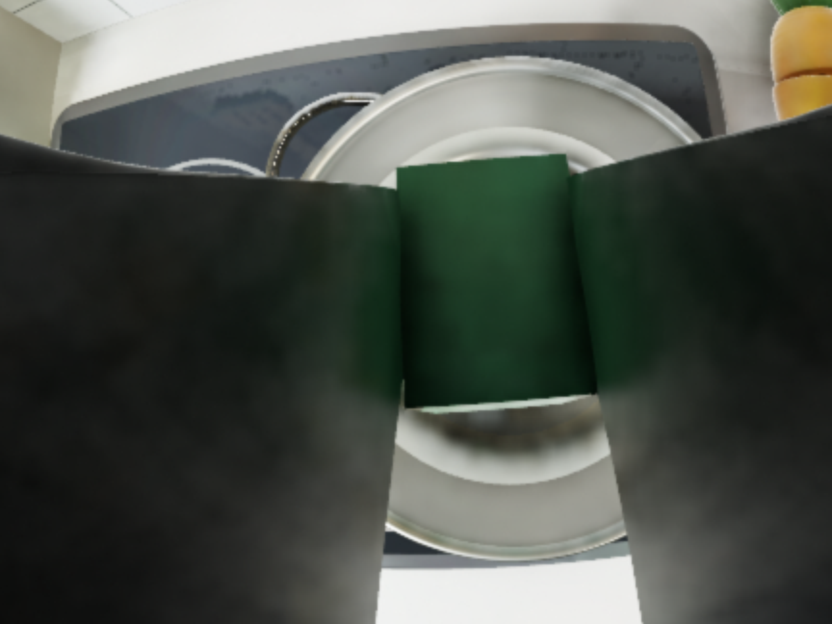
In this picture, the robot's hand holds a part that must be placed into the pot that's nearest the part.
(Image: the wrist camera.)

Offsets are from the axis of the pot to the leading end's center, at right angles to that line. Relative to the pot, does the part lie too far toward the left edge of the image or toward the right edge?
It lies too far toward the left edge.

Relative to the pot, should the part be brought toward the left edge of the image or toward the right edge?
It should be brought toward the right edge.

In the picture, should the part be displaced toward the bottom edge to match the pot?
No

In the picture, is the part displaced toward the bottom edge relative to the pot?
Yes

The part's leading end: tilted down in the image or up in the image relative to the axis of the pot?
down

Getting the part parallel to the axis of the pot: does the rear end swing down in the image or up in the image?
down

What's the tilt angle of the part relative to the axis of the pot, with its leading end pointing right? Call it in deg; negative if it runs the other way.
1

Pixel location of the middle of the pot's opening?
x=523, y=315

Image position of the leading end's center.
x=492, y=323

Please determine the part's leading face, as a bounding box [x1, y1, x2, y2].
[426, 238, 561, 413]

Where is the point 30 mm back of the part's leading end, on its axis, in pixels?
x=491, y=287

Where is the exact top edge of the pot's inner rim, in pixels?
x=519, y=66

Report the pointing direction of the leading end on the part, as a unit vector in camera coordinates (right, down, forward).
[0.08, 0.26, 0.96]

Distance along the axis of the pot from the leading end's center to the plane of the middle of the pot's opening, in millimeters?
Unclear from nearly end-on: about 4 to 16 mm. A side view would settle it.

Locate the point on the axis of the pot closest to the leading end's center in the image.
x=525, y=316

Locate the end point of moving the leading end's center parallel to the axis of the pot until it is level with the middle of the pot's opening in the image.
x=491, y=321

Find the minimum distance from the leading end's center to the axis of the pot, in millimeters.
7.3 mm
